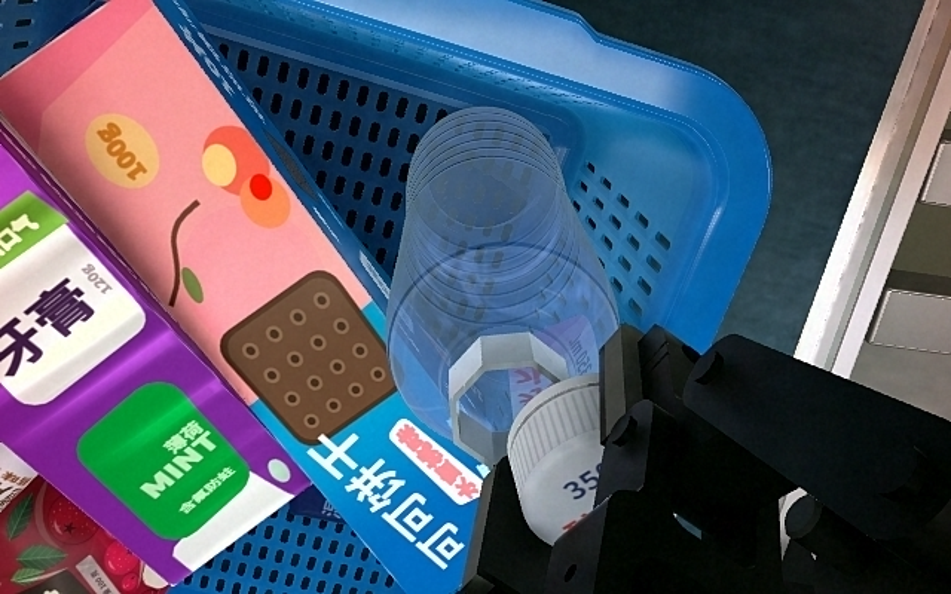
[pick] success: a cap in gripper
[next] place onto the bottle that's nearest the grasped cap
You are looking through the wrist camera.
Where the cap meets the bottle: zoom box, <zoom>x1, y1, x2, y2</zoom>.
<zoom>230, 84, 740, 594</zoom>
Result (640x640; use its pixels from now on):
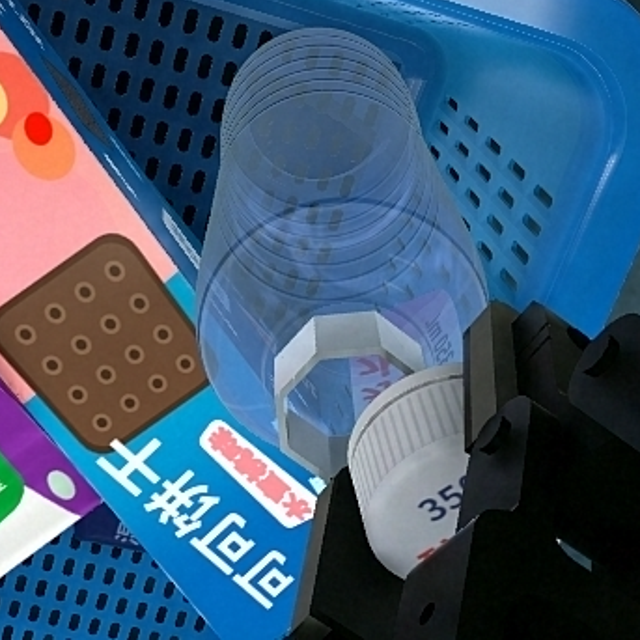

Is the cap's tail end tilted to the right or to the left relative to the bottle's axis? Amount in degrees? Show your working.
Leading end at (449, 442)
10 mm back along its center line: (464, 486)
If it were straight, that would be at (458, 477)
The difference has a component of 4.4 px to the right
At about 6.59 px/mm, that's 4.4 / 6.59 = 0.7 mm
Its tail end leans asin(0.7 / 10) = 4° that way, so its leading end points to the left
So: 4° right

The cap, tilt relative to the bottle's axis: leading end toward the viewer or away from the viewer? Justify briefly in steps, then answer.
If it were straight, the cap would be seen about 33° from end-on
It's seen about 45° from end-on
Its tail end leans 45 - 33 = 12° away from the viewer, so its leading end points toward the viewer
So: toward

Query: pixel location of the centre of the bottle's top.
(354, 417)

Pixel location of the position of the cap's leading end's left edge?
(348, 465)

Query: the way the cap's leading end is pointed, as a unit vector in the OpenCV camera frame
[-0.13, -0.55, 0.82]

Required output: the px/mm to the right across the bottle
6.0

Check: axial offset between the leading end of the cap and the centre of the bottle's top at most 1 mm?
no

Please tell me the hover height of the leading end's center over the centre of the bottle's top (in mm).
8.3

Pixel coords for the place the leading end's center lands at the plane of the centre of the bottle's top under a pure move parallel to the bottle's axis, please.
(442, 415)

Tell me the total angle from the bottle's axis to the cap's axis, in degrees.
12
